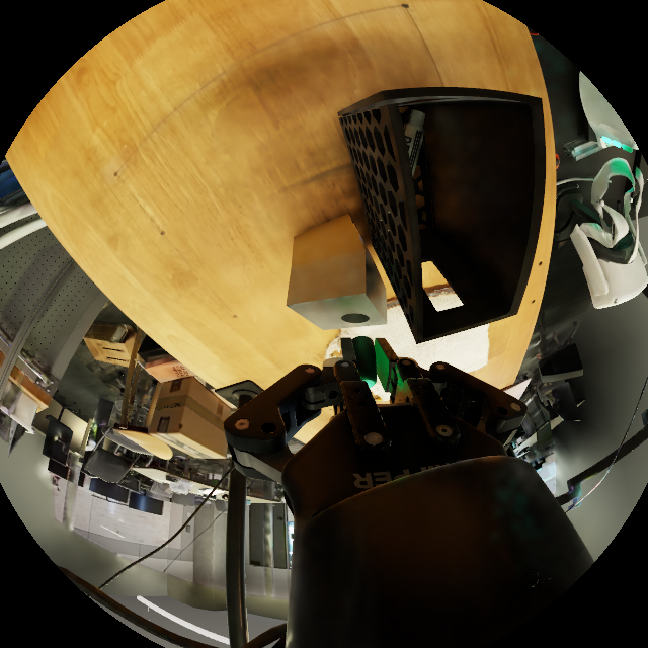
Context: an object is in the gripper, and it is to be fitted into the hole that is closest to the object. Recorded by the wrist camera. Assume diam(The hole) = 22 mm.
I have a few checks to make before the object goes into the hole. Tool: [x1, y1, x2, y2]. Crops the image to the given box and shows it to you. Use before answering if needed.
[300, 270, 440, 410]
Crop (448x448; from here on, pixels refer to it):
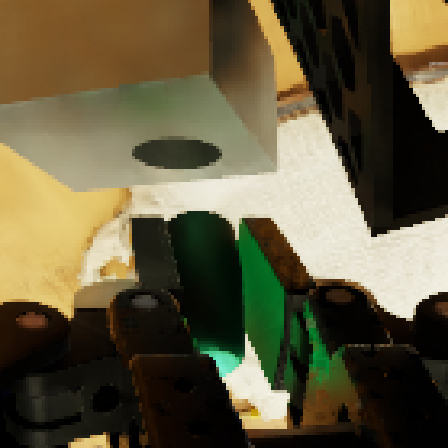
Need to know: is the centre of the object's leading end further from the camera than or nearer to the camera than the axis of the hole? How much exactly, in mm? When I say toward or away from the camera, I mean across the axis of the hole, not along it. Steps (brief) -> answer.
Leading end at (196,236), hole at (177,154)
Gap along the axis ≈ 22.7 mm
Pushed straight in, it lands at (198,142)
Its miss has a component of 12.0 px nearer to the camera
Scale that way ≈ 1.52 px/mm
Offset = 12.0 / 1.52 = 7.9 mm
=> Nearer, 7.9 mm
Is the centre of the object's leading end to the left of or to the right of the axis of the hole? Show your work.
Leading end at (196,236), hole at (177,154)
Gap along the axis ≈ 22.7 mm
Pushed straight in, it lands at (198,142)
Its miss has a component of 20.7 px to the right
Scale that way ≈ 4.16 px/mm
Offset = 20.7 / 4.16 = 5.0 mm
=> Right
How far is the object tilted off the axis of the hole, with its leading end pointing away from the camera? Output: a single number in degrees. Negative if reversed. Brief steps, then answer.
If it were straight, the object would be seen about 75° from end-on
It's seen about 49° from end-on
Its back end leans 75 - 49 = 26° nearer to the camera, so its leading end points further from the camera
=> 26
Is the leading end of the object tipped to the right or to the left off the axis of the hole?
Left
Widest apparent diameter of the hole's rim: 89 px
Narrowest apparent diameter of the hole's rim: 32 px
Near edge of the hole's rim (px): (176,137)
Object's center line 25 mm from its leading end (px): (202,329)
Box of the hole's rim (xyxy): [132, 137, 221, 169]
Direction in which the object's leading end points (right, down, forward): [0.05, -0.70, 0.71]
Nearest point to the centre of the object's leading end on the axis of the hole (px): (174,245)
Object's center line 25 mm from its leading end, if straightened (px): (193,347)
